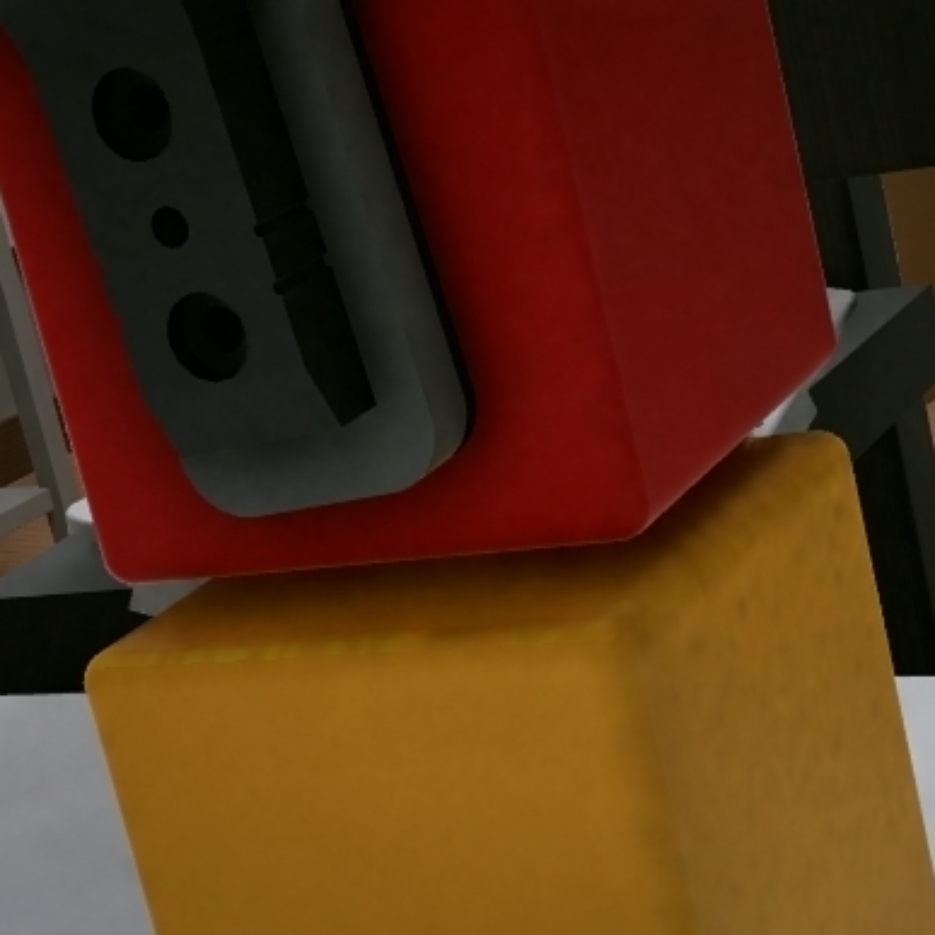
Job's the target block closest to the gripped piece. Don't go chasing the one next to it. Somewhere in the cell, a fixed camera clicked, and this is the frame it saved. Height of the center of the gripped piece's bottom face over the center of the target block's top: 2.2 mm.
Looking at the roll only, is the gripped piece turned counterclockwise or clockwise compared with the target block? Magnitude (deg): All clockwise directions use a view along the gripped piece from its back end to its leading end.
2 deg counterclockwise

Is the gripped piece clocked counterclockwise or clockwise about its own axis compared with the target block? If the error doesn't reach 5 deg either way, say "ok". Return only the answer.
ok

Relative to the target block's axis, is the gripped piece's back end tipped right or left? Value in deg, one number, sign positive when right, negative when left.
0

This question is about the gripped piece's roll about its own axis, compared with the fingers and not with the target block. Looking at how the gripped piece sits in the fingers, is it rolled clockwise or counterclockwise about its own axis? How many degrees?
2 deg counterclockwise

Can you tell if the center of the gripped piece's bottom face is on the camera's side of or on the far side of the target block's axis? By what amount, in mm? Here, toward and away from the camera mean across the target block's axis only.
10.2 mm to the far side

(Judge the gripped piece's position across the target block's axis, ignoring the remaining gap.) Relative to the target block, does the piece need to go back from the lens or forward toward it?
Forward toward the lens, 10.2 mm.

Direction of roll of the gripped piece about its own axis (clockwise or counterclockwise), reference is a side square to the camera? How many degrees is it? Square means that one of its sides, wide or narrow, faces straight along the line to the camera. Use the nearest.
29 deg clockwise
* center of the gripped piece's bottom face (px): [488, 472]
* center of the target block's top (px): [472, 537]
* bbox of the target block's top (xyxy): [69, 421, 847, 662]
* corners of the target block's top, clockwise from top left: [69, 662], [365, 465], [847, 421], [612, 631]
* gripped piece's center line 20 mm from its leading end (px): [431, 237]
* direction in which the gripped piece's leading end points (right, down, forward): [0.23, 0.94, 0.26]
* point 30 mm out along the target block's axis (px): [382, 168]
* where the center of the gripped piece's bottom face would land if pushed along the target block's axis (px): [495, 498]
